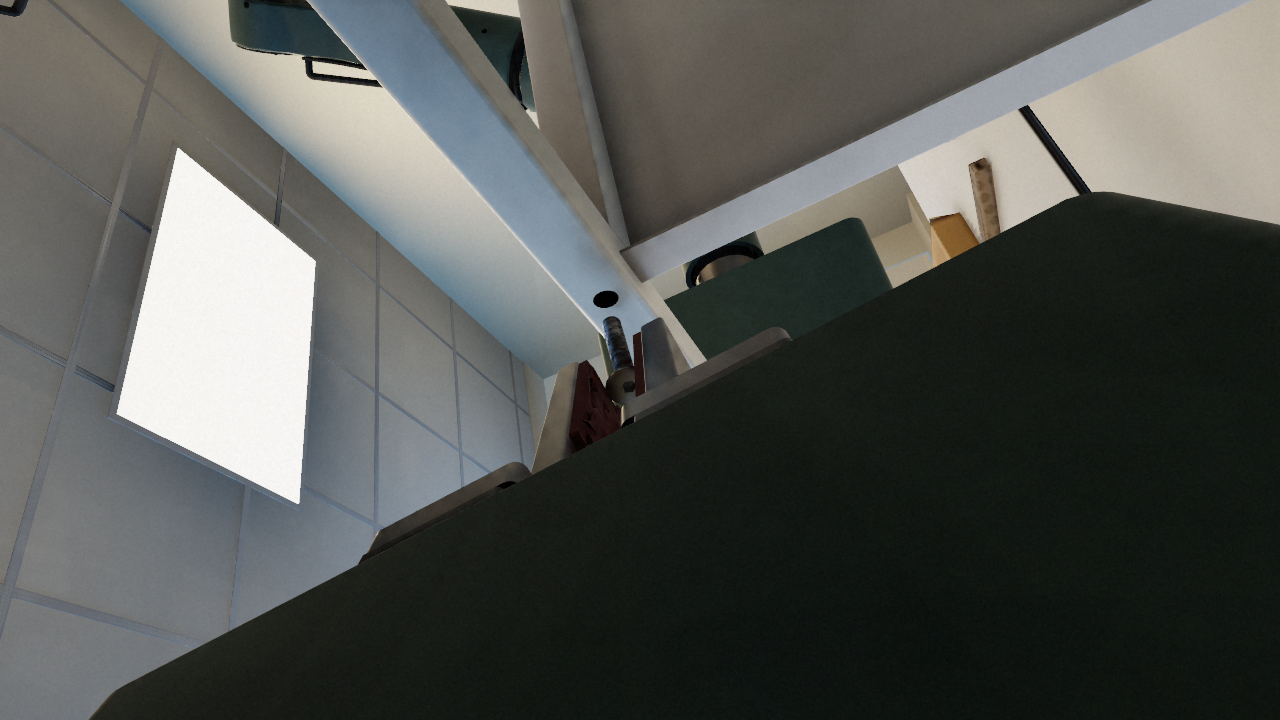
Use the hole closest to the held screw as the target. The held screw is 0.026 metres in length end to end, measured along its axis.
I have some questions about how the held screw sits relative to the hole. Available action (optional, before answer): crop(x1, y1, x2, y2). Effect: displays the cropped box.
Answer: crop(530, 270, 740, 480)
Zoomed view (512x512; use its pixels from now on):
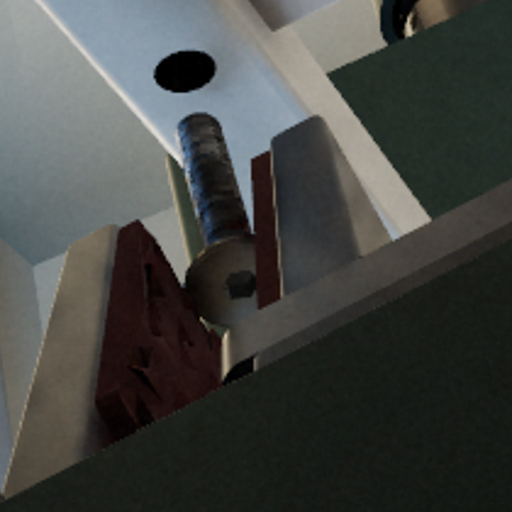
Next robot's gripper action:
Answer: Swing the held screw's tail end 2 degrees left and 15 degrees to the far side, pivoting on its leading end. Shift the held screw 3.9 mm to the near side. Then guide it straight in.
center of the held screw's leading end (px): (197, 129)
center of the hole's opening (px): (185, 71)
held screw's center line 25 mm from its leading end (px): (239, 279)
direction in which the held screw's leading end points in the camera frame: [-0.18, -0.59, 0.79]
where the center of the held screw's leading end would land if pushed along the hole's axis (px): (190, 95)
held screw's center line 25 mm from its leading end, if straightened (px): (238, 330)
